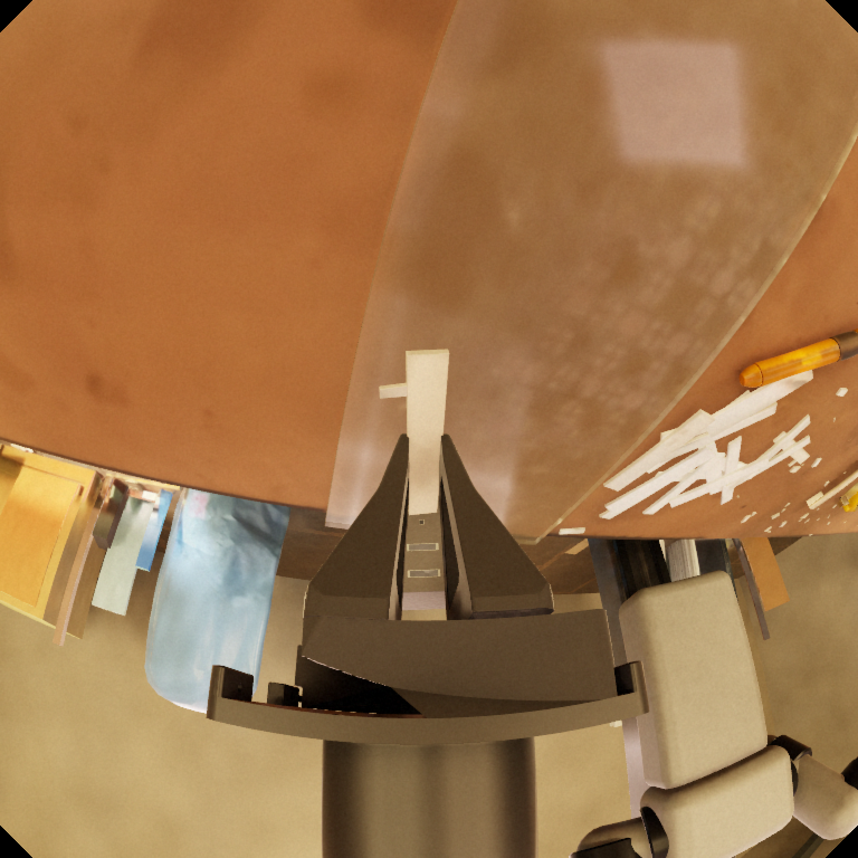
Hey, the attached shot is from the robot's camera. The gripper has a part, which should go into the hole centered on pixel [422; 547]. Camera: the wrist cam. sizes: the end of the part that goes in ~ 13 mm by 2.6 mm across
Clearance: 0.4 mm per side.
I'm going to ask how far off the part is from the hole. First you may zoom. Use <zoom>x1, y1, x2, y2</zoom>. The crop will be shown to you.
<zoom>350, 440, 490, 580</zoom>
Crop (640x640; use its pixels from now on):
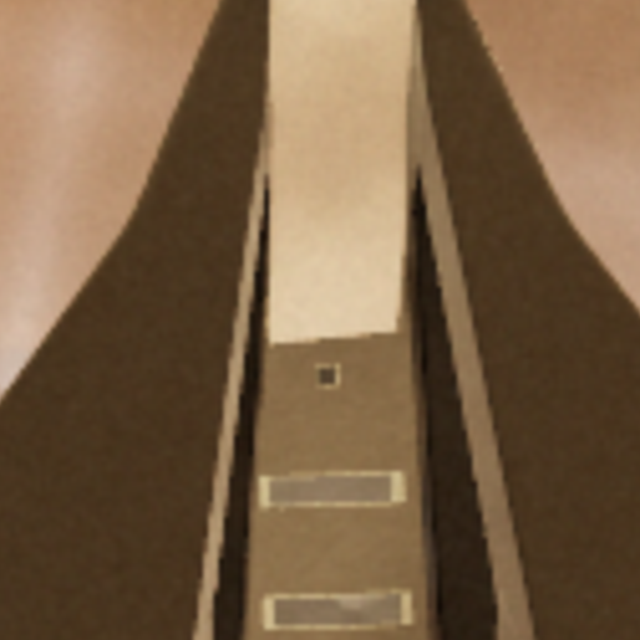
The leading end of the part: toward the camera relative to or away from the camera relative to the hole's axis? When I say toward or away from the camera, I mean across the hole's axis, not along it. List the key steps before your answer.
Leading end at (332, 328), hole at (331, 489)
Gap along the axis ≈ 26.1 mm
Pushed straight in, it lands at (332, 441)
Its miss has a component of 48.5 px away from the camera
Scale that way ≈ 8.1 px/mm
Offset = 48.5 / 8.1 = 6.0 mm
So: Away
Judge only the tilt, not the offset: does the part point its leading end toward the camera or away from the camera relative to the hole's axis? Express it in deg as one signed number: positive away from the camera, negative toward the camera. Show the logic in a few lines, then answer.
If it were straight, the part would be seen about 29° from end-on
It's seen about 34° from end-on
Its back end leans 34 - 29 = 5° away from the camera, so its leading end points toward the camera
So: -5
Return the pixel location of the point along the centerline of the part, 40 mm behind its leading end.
(335, 58)
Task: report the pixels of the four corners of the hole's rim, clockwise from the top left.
(269, 478), (393, 473), (394, 501), (269, 505)
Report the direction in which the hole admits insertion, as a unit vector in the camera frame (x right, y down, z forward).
[-0.01, 0.65, 0.76]
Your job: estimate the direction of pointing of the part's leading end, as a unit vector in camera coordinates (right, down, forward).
[-0.02, 0.72, 0.70]
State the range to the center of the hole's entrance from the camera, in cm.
20.5 cm
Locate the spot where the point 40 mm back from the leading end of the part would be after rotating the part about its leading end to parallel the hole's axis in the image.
(331, 89)
